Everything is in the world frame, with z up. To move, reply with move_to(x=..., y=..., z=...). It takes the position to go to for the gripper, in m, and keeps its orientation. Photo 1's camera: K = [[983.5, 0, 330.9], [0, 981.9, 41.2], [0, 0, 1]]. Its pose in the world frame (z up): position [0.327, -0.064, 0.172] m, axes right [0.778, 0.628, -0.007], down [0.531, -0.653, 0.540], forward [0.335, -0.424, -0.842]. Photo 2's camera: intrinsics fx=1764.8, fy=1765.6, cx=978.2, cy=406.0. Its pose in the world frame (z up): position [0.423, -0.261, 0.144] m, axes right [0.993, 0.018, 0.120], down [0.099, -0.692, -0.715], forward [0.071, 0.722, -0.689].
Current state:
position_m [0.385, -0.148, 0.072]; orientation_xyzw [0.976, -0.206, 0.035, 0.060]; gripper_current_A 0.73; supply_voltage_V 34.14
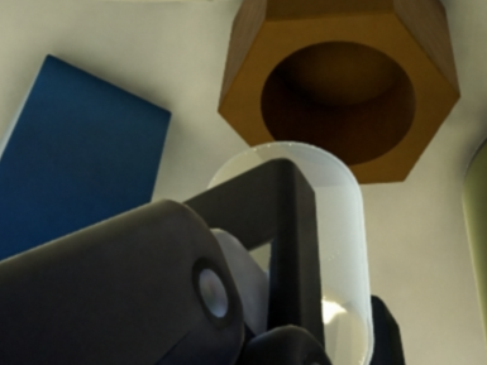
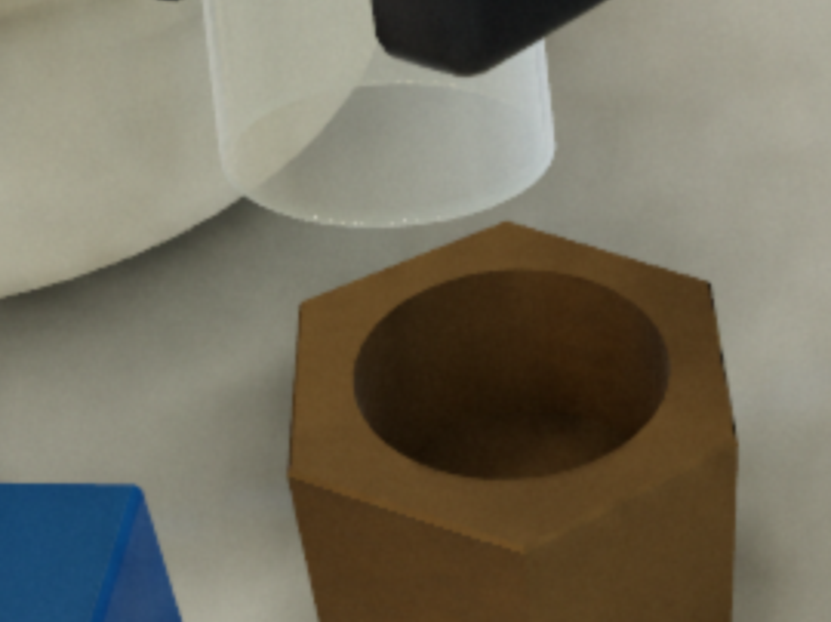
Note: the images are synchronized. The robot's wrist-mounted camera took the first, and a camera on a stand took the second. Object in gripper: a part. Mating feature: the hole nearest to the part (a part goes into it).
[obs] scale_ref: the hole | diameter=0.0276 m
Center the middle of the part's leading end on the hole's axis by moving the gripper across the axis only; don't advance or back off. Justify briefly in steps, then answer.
Now at [0.385, -0.148, 0.072]
Move by [0.007, 0.005, 0.000]
x: 0.385 + 0.007 = 0.392
y: -0.148 + 0.005 = -0.143
z: 0.072 + 0.000 = 0.072
So: move_to(x=0.392, y=-0.143, z=0.072)
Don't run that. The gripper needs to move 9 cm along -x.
move_to(x=0.295, y=-0.148, z=0.072)
